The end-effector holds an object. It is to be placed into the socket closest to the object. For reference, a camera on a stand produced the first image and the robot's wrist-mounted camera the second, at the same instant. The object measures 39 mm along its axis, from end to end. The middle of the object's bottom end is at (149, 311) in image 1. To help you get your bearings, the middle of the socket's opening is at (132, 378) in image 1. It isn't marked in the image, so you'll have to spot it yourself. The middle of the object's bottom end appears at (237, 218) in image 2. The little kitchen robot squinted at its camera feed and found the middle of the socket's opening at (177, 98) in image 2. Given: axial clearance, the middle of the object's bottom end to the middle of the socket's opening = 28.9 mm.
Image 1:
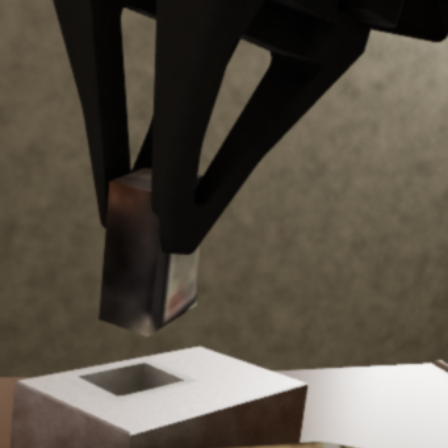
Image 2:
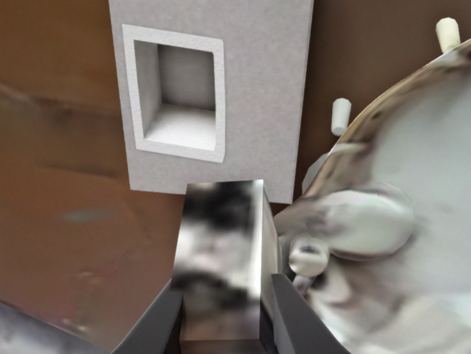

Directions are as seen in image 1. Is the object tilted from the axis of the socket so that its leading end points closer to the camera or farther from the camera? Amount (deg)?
farther, 11°

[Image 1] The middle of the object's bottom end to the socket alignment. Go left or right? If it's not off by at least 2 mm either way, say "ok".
left

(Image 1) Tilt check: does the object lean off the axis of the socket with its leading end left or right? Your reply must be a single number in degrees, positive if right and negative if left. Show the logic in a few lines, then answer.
Leading end at (149, 311)
20 mm back along its center line: (150, 246)
If it were straight, that would be at (156, 243)
The difference has a component of 5.5 px left
At about 3.57 px/mm, that's 5.5 / 3.57 = 1.5 mm
Its tail end leans asin(1.5 / 20) = 4° that way, so its leading end points right
Final answer: 4

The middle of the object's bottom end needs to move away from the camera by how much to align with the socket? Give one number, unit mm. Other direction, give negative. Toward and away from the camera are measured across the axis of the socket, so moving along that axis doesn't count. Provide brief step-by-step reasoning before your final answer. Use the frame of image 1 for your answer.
Image 1: leading end at (149, 311), socket at (132, 378)
Image 2: leading end at (237, 218), socket at (177, 98)
Let g be the gap along the axis, d the offset away from image 1's camera, and s the offset to the right in image 1
s ≈ 3.0 mm
In image 1 it looks 19.5 mm out along the axis: 0.95 g + 0.31 d = 19.5
In image 2 it looks 25.4 mm across the axis (right is positive): -0.93 d + 0.37 s = 25.4
Solving: g = 29.0 mm, d = -26.1 mm
Final answer: 26.1
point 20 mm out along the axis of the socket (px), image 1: (138, 319)
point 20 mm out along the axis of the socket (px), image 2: (160, 135)
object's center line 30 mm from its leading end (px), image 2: (232, 330)
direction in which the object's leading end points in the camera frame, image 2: [0.04, -0.72, 0.69]
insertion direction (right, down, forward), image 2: [0.11, -0.57, 0.81]
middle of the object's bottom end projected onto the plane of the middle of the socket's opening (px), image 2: (248, 155)
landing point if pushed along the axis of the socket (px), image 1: (139, 406)

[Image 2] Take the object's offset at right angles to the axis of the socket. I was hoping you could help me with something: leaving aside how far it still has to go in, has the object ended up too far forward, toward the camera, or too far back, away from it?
back

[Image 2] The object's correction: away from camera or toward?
Toward the camera.

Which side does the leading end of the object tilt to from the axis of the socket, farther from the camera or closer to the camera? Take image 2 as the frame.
closer

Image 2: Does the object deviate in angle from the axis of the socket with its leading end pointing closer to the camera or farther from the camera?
closer

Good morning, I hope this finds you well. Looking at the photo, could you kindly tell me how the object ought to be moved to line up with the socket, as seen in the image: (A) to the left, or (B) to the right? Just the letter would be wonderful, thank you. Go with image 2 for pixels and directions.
A

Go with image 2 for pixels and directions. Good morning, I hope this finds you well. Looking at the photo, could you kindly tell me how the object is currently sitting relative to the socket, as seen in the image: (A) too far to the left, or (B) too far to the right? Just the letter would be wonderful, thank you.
B

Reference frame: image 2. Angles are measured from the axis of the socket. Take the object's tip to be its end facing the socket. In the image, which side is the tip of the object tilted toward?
Left

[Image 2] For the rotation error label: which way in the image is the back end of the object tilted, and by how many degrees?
Right, 7°
